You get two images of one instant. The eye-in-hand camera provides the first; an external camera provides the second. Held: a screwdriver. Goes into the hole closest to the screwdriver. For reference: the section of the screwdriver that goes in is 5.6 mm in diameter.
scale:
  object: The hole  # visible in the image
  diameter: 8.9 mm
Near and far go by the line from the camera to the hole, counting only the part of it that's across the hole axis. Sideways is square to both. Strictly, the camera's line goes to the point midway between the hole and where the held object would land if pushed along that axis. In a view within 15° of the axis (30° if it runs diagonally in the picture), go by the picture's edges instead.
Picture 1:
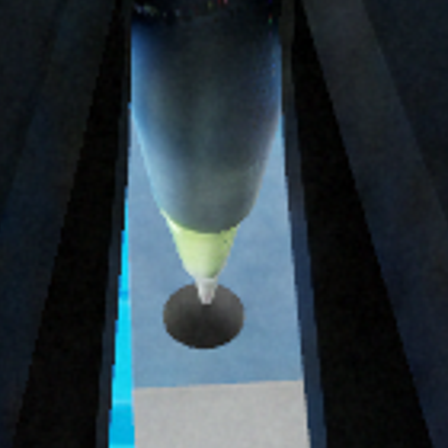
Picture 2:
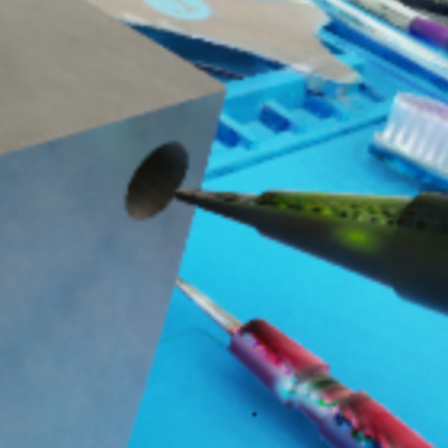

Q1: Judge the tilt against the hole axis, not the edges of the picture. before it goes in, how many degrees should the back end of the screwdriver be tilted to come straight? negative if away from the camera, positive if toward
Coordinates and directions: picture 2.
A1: -11°
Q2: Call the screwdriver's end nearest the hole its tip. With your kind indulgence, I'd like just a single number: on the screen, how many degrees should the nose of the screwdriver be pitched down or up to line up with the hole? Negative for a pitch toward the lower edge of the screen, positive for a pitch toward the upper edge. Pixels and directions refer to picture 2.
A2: +17°
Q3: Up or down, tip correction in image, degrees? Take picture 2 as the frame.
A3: Up 17°
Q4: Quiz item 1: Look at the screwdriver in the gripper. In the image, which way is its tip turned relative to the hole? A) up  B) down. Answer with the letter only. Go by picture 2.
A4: B
